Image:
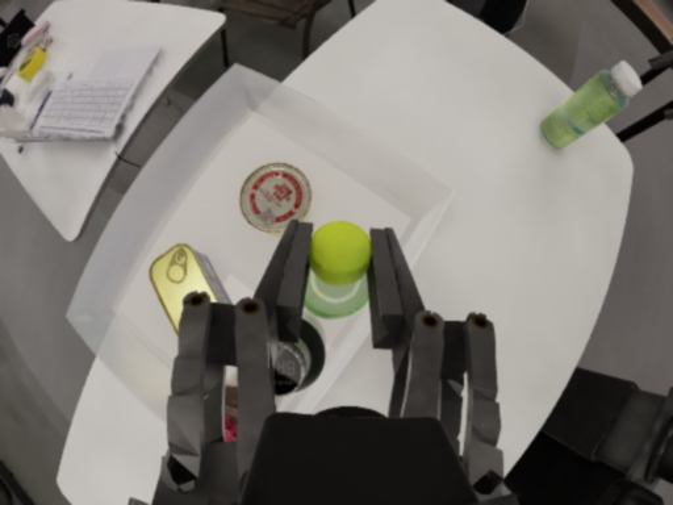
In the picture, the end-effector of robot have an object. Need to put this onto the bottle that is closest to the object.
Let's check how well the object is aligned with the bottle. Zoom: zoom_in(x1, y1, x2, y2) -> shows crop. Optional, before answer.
zoom_in(270, 210, 410, 350)
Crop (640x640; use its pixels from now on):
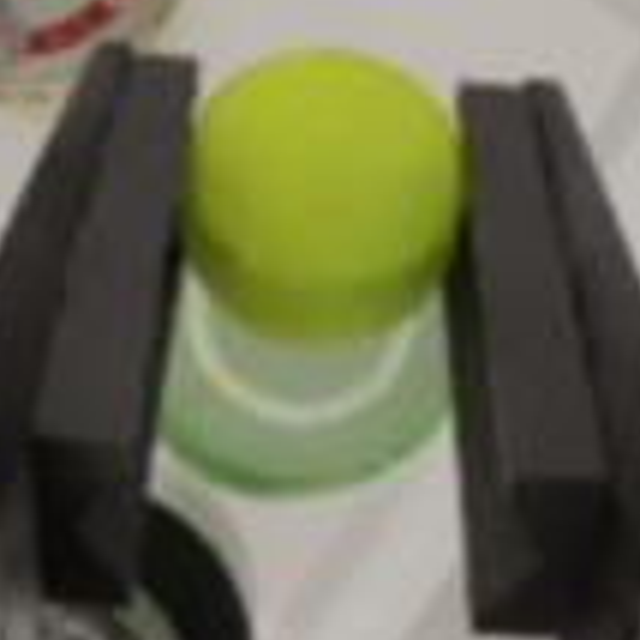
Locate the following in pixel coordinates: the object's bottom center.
(318, 222)
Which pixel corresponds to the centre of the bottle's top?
(304, 303)
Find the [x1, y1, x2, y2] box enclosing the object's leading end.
[180, 106, 452, 349]
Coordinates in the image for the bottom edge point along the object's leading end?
(322, 349)
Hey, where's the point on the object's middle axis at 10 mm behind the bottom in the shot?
(324, 175)
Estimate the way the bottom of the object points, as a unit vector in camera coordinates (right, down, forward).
[-0.06, 0.50, 0.86]
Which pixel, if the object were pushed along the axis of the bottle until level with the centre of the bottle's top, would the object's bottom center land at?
(313, 236)
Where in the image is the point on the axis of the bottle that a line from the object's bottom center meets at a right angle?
(308, 296)
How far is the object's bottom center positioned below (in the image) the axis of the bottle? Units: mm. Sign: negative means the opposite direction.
-8.2
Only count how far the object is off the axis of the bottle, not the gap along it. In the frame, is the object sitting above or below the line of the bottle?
Above
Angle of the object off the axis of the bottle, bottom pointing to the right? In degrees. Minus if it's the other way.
-2
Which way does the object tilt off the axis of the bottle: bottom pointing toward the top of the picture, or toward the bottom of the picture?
Down
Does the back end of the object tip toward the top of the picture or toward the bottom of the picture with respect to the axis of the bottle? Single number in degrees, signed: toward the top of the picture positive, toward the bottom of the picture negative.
23
